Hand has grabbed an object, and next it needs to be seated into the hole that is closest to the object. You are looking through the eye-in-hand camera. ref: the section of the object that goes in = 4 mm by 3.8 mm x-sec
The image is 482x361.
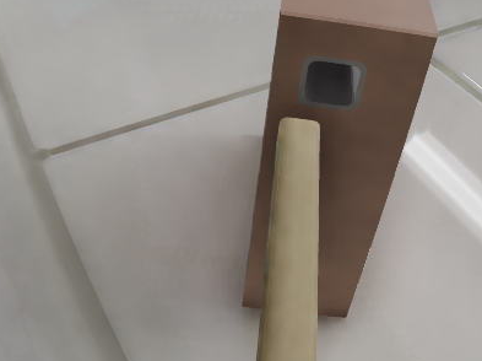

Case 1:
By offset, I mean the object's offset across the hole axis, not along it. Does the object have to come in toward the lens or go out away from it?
out
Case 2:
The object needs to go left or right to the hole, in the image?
Right
